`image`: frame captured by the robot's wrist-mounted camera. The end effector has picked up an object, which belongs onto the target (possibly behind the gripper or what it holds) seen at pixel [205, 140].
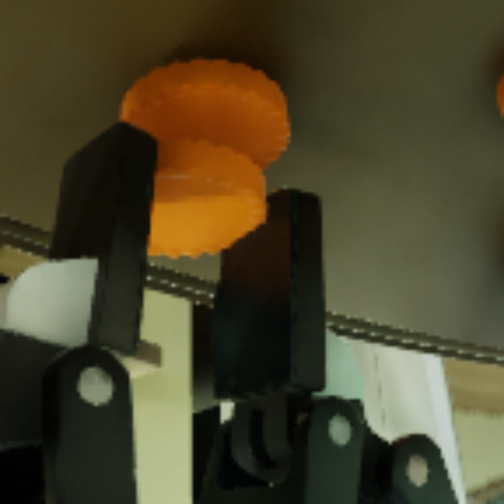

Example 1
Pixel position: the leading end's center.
[177, 186]
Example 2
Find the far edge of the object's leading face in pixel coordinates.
[179, 228]
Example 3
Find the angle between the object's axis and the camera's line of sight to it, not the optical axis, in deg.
58°
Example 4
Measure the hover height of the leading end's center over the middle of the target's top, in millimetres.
9.3 mm
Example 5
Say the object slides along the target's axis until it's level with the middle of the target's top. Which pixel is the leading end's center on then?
[177, 146]
